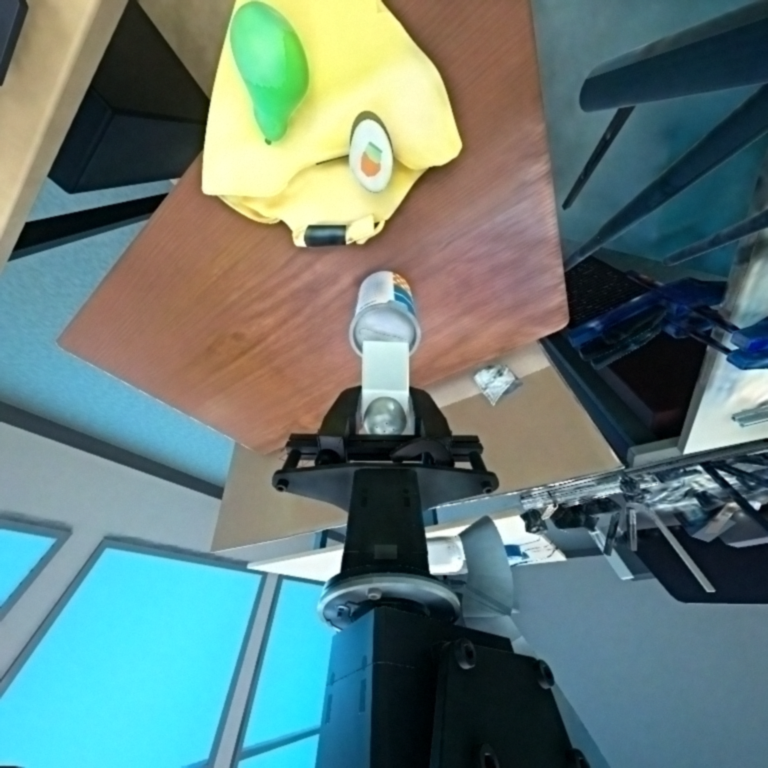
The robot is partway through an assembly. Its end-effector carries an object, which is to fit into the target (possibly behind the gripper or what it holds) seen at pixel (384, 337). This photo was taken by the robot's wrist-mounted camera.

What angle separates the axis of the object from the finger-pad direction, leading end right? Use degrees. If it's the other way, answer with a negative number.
-0.1

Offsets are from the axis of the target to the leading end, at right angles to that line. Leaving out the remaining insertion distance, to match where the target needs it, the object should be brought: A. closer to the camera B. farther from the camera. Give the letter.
B

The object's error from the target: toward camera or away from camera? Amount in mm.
Toward camera, 3.0 mm.

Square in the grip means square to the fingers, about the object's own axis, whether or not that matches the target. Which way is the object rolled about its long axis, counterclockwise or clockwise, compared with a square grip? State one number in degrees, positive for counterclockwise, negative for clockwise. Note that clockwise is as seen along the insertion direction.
-2.0

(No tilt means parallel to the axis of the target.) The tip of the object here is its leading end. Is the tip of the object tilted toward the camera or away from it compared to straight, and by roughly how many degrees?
Away from the camera, 6.7°

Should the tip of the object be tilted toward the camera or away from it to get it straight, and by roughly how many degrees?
Toward the camera, 6.7°

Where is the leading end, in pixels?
(384, 361)

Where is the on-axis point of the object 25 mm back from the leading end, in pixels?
(384, 379)

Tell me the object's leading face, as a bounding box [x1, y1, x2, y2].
[363, 339, 408, 380]

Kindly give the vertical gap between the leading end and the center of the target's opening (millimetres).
38.3

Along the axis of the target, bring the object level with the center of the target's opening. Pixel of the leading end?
(385, 334)

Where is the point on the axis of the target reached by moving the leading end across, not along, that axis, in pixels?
(384, 364)

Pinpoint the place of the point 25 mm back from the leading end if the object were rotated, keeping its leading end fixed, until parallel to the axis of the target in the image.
(384, 382)
